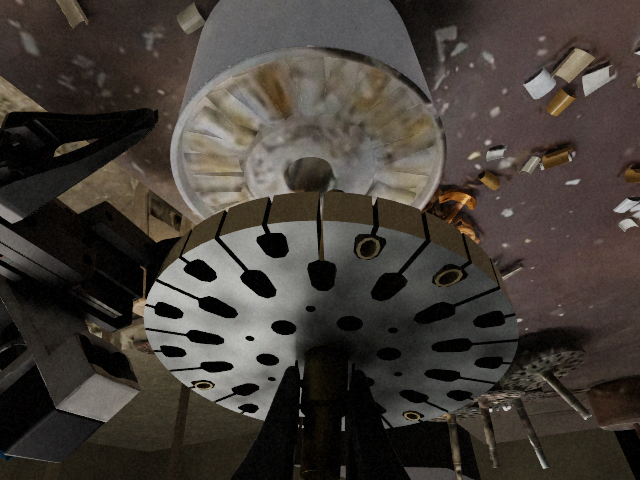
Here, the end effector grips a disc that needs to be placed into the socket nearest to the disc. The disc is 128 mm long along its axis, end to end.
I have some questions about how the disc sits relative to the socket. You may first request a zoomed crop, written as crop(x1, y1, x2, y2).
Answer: crop(240, 130, 410, 300)
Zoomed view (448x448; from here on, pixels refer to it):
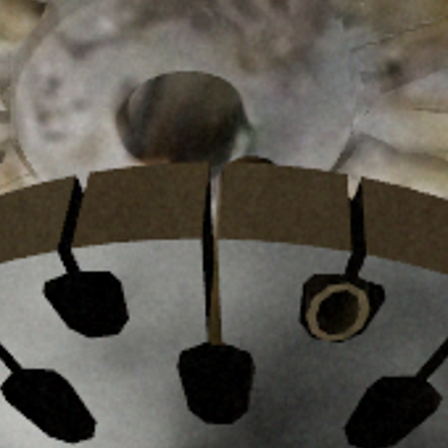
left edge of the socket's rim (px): [118, 129]
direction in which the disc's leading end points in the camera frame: [0.06, -0.68, 0.73]
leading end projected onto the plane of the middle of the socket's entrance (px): [249, 160]
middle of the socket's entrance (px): [185, 124]
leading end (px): [252, 182]
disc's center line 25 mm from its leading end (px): [247, 269]
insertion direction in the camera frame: [-0.05, -0.79, 0.61]
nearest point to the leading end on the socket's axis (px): [186, 146]
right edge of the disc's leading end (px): [286, 182]
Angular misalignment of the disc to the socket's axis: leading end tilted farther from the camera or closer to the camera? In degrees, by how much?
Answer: 9 degrees farther
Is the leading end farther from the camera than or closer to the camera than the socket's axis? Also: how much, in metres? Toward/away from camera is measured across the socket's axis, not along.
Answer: 0.0110 m farther
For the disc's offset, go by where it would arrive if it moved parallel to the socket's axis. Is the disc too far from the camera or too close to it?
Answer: Too far from the camera, by 11.0 mm.
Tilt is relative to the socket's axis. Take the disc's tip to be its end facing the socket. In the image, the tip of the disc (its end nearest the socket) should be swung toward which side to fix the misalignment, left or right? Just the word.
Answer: left
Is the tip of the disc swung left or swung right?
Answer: It's swung right.
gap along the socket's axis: 0.0060 m
